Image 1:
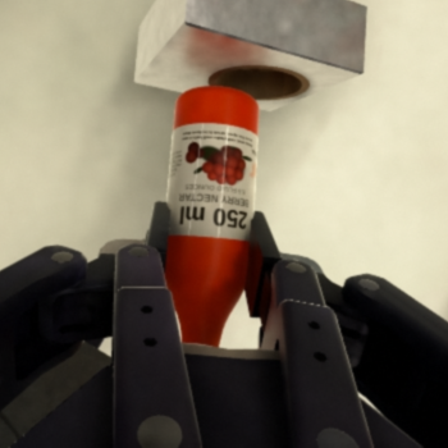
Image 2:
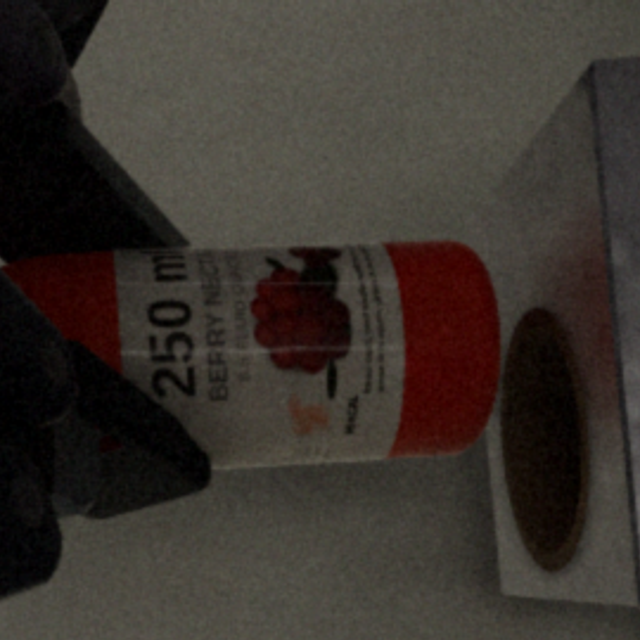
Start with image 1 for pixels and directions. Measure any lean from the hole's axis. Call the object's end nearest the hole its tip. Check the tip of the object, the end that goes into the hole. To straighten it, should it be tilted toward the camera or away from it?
Toward the camera

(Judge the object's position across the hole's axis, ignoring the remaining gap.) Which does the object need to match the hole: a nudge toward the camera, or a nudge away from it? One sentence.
It needs a nudge away from the camera.

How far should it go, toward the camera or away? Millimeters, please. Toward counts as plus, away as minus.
-4 mm

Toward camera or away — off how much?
4 mm toward the camera.

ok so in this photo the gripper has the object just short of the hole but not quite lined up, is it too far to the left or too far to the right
too far to the left
